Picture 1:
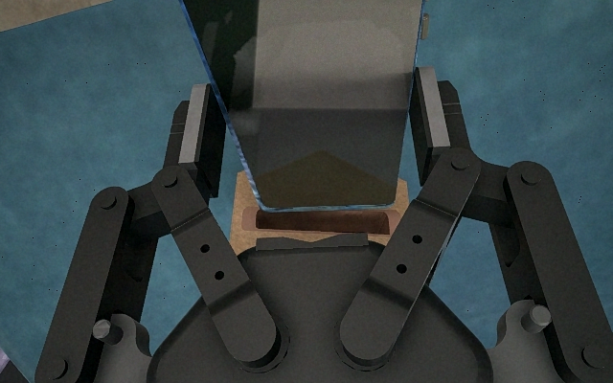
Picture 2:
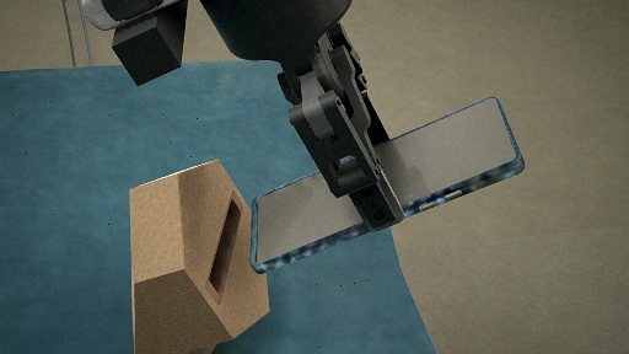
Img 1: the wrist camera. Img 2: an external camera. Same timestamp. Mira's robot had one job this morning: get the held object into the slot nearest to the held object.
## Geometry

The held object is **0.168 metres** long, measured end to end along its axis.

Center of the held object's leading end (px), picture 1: [326, 204]
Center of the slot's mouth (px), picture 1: [322, 220]
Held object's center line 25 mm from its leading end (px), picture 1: [323, 179]
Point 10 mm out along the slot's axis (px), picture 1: [324, 211]
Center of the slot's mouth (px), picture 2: [226, 245]
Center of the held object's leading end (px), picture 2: [252, 236]
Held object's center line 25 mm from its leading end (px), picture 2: [289, 221]
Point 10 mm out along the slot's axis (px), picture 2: [240, 241]
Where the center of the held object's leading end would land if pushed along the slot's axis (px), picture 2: [225, 244]
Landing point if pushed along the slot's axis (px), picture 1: [322, 220]
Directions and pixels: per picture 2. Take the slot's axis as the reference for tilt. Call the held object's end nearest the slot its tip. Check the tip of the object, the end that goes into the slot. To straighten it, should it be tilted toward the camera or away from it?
Away from it
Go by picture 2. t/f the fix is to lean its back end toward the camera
true
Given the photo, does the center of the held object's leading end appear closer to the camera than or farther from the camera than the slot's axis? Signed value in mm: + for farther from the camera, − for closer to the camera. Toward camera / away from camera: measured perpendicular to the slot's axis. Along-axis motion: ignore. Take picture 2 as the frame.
0
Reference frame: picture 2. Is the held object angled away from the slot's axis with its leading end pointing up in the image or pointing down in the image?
Down
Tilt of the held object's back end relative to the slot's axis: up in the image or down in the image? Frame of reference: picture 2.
Up
